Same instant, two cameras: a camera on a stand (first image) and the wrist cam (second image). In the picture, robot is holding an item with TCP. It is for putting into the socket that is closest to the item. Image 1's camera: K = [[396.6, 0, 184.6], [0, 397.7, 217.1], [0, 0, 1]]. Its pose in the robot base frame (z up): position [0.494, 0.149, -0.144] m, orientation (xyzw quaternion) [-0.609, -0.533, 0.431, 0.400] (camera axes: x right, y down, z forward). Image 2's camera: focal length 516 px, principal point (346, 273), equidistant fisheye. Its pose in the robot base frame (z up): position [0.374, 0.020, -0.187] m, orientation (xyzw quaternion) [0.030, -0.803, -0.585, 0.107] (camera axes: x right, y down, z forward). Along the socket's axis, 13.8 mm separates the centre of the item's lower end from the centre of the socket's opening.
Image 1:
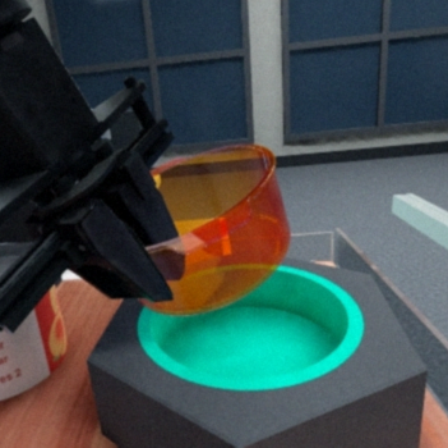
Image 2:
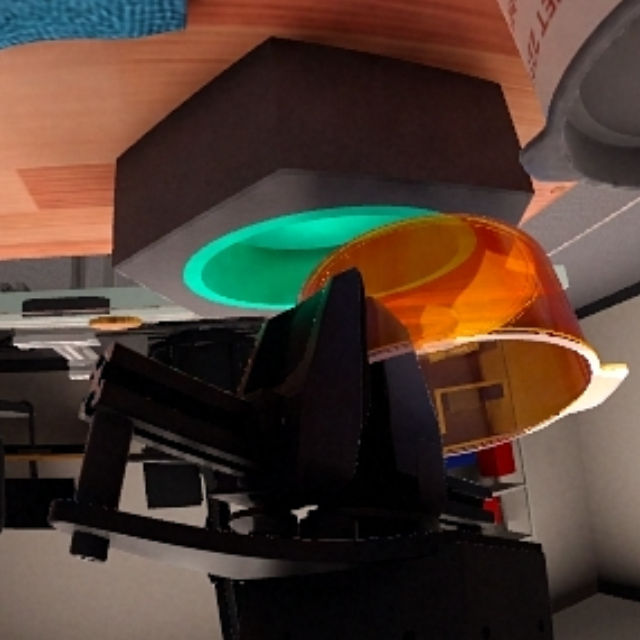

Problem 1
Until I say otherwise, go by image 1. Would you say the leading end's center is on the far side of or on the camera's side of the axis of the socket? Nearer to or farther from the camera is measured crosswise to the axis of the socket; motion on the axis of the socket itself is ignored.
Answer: far side
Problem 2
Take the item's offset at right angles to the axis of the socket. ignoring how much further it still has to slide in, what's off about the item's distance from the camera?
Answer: it's too far
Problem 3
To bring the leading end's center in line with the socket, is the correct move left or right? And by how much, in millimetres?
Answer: right, 13.4 mm
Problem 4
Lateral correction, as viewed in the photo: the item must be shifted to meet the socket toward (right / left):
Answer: Right
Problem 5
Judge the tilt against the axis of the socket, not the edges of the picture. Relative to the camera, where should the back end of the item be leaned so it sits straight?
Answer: Away from the camera
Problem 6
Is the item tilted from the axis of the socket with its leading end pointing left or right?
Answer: right
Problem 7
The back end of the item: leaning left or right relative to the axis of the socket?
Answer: left
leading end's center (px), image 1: (212, 260)
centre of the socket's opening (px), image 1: (245, 310)
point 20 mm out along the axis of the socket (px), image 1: (243, 268)
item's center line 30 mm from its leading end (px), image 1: (187, 208)
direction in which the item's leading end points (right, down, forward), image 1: [0.40, 0.82, 0.41]
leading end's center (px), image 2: (425, 295)
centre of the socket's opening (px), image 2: (332, 269)
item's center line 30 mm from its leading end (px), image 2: (441, 384)
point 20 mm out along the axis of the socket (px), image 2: (340, 331)
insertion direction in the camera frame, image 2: [-0.14, -0.95, 0.29]
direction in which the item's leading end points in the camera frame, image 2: [-0.08, -0.80, 0.59]
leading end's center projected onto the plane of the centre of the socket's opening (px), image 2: (417, 253)
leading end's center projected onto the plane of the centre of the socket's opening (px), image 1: (214, 285)
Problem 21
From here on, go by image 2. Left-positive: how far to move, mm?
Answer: 27.5 mm
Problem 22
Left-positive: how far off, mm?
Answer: -27.5 mm
